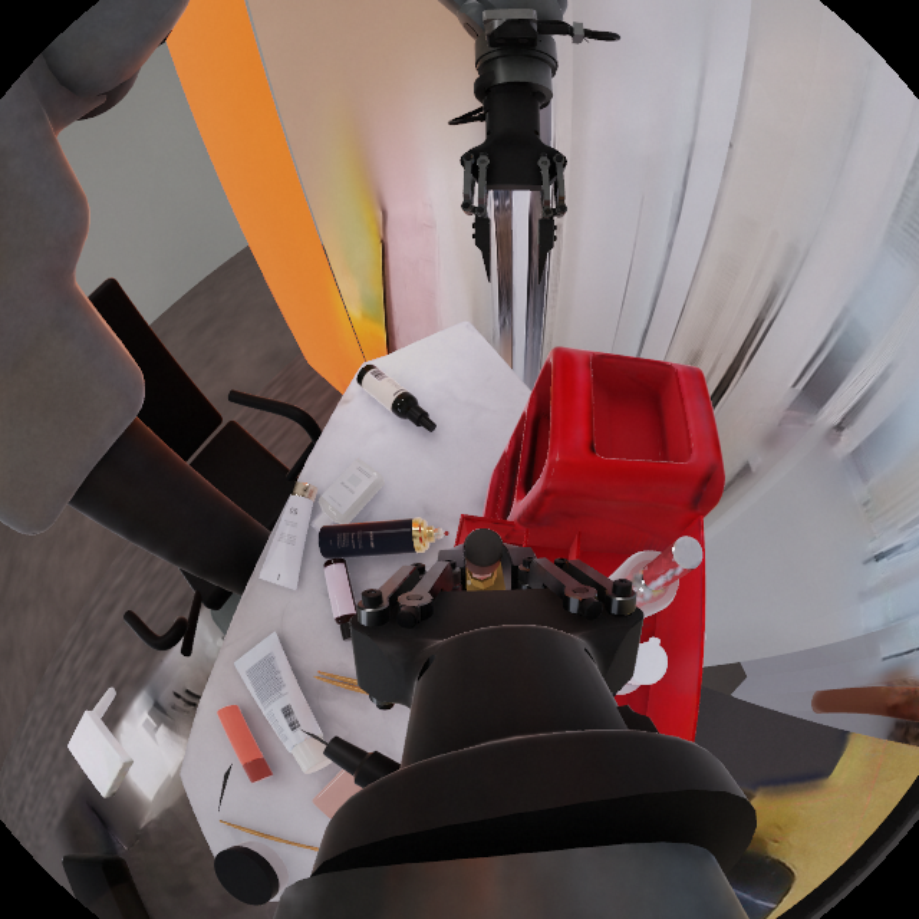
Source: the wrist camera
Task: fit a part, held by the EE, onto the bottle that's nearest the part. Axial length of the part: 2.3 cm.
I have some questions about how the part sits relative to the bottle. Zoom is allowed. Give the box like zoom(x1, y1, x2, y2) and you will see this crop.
zoom(400, 510, 550, 660)
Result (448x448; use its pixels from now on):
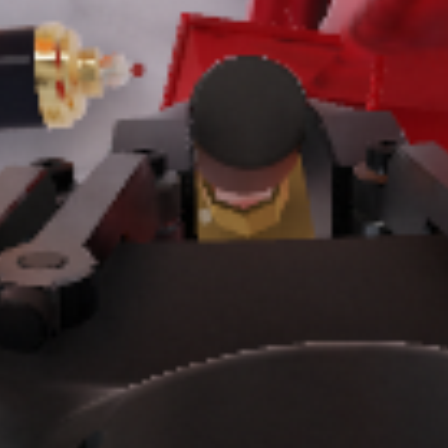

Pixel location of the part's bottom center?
(244, 142)

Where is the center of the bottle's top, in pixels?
(242, 173)

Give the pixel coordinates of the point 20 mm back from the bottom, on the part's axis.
(248, 114)

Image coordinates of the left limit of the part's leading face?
(188, 150)

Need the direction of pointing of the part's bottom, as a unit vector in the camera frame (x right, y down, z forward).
[0.02, 0.48, 0.88]

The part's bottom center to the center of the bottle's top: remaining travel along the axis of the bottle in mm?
Hard to tell from this far: roughly 0 to 19 mm. A closer look would help.

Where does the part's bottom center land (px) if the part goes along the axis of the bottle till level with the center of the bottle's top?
(245, 148)

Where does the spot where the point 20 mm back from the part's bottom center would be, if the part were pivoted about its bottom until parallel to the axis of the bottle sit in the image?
(239, 111)

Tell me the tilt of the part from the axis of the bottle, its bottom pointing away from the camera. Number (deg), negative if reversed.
+3

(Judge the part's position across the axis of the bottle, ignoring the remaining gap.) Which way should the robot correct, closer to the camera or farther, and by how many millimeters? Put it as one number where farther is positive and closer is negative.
-5.1 mm

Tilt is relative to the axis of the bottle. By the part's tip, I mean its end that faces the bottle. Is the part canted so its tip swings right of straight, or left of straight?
Left

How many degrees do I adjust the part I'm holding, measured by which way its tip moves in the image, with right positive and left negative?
4°
